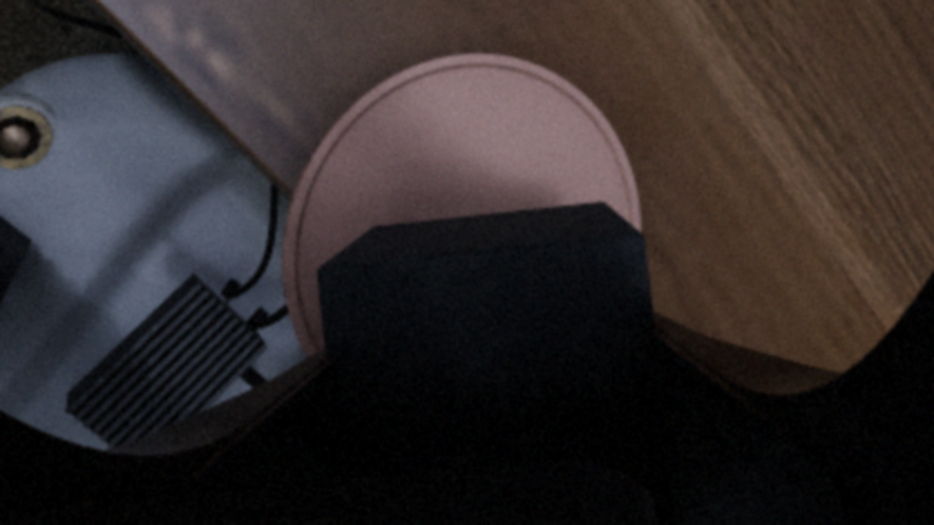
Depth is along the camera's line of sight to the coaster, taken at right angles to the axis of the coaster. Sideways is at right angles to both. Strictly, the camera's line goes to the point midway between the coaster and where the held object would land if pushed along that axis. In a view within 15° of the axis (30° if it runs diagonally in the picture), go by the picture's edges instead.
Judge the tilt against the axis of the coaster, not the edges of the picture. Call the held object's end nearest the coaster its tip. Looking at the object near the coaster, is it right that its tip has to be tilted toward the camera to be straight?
Yes

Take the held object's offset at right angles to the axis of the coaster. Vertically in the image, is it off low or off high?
Low

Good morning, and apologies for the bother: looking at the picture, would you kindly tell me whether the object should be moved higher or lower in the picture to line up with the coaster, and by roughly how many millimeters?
Higher, by 14 mm

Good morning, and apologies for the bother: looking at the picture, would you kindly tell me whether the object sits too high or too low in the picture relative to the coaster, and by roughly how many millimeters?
Too low, by 14 mm
